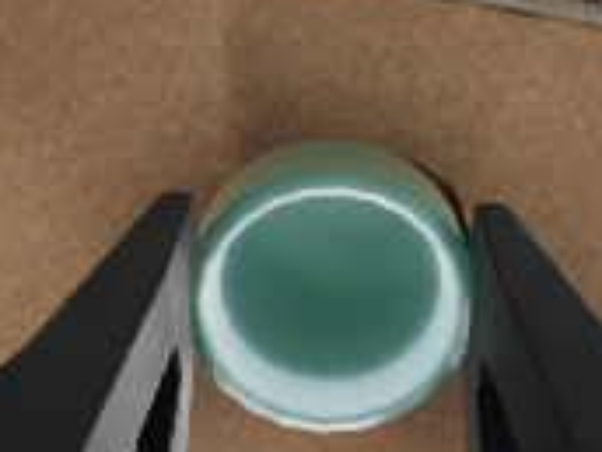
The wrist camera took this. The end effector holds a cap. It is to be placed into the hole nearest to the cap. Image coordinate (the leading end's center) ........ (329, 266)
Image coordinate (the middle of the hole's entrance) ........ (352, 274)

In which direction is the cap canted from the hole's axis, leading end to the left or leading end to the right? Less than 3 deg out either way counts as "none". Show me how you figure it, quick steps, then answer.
Leading end at (329, 266)
10 mm back along its center line: (330, 302)
If it were straight, that would be at (340, 302)
The difference has a component of 8.9 px to the left
At about 10.48 px/mm, that's 8.9 / 10.48 = 0.8 mm
Its rear end leans asin(0.8 / 10) = 5° that way, so its leading end points to the right
So: right

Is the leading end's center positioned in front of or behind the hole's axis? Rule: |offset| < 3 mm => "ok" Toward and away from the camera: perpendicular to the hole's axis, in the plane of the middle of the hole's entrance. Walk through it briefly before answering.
Leading end at (329, 266), hole at (352, 274)
Gap along the axis ≈ 8.7 mm
Pushed straight in, it lands at (322, 238)
Its miss has a component of 42.3 px toward the viewer
Scale that way ≈ 8.17 px/mm
Offset = 42.3 / 8.17 = 5.2 mm
So: in front
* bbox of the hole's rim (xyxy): [219, 149, 481, 389]
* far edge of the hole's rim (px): (385, 383)
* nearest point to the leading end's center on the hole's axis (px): (362, 303)
